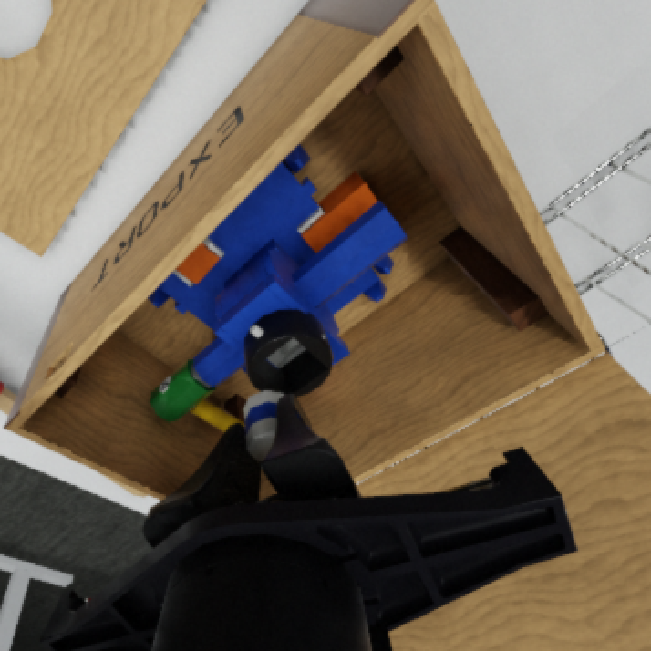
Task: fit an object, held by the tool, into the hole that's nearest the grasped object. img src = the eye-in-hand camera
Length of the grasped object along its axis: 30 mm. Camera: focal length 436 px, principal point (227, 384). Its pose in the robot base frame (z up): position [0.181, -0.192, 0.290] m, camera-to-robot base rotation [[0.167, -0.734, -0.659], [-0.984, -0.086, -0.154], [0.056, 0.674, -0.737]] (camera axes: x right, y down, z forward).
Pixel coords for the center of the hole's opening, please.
(290, 369)
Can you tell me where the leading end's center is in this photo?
(266, 404)
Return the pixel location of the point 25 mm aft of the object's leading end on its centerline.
(271, 442)
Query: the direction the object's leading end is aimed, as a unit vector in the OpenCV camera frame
[-0.03, -0.68, 0.74]
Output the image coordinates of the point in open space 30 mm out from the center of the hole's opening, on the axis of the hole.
(300, 409)
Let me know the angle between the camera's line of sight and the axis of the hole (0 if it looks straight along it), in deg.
42 degrees
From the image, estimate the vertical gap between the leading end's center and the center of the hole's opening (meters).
0.0182 m
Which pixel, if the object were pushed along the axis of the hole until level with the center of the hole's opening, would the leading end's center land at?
(262, 380)
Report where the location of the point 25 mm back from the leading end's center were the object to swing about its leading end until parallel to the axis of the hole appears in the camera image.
(273, 442)
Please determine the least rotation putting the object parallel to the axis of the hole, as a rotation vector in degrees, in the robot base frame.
[1, 0, 0]
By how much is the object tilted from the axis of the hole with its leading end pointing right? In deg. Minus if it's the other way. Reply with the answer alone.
+1
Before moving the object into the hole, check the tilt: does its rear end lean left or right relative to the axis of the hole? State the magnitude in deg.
left, 1 degree
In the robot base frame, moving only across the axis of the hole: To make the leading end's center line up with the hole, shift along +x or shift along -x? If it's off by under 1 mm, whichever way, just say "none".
+x
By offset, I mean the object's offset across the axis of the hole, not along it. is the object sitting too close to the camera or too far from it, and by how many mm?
too far from the camera, 3.7 mm
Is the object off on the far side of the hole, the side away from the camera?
Yes
